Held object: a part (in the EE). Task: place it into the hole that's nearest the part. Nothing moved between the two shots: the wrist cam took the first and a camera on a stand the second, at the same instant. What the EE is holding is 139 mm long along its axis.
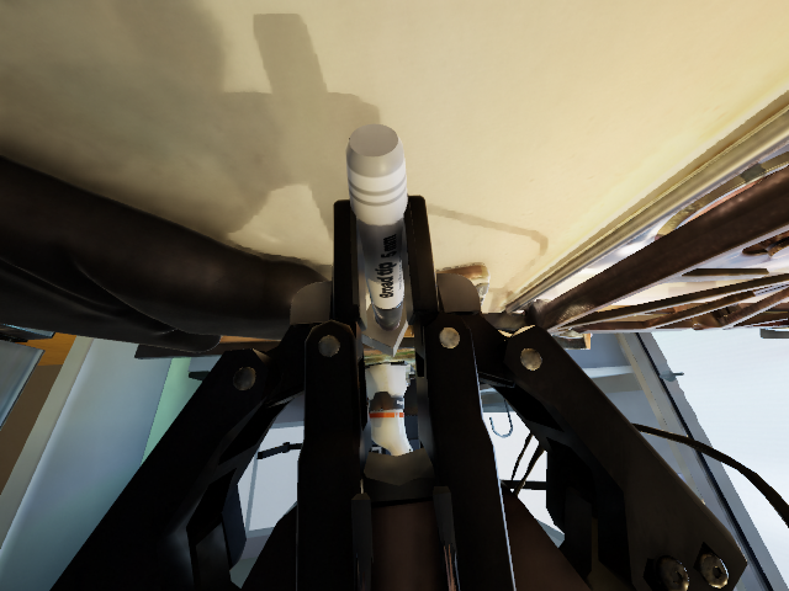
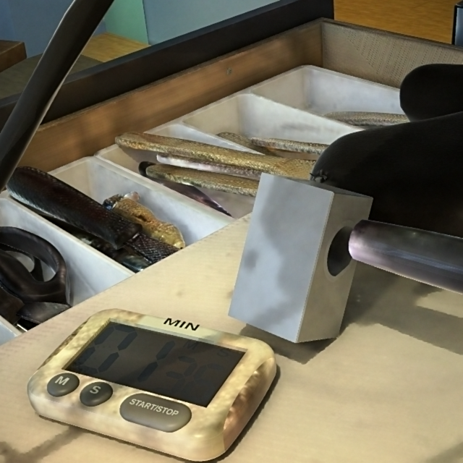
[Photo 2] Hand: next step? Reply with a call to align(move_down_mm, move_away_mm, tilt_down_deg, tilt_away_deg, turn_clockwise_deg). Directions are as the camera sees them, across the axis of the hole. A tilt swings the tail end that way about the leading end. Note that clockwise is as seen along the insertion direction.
align(6.4, 7.2, 2, 1, 0)
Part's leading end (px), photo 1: [389, 321]
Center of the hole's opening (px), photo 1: [386, 313]
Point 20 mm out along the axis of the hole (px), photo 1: [385, 304]
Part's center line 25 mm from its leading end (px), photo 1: [388, 310]
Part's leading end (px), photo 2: [358, 238]
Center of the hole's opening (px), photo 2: [341, 251]
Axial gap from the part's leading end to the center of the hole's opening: 9.0 mm
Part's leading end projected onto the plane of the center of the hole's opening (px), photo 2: [338, 232]
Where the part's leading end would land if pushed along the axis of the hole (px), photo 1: [389, 325]
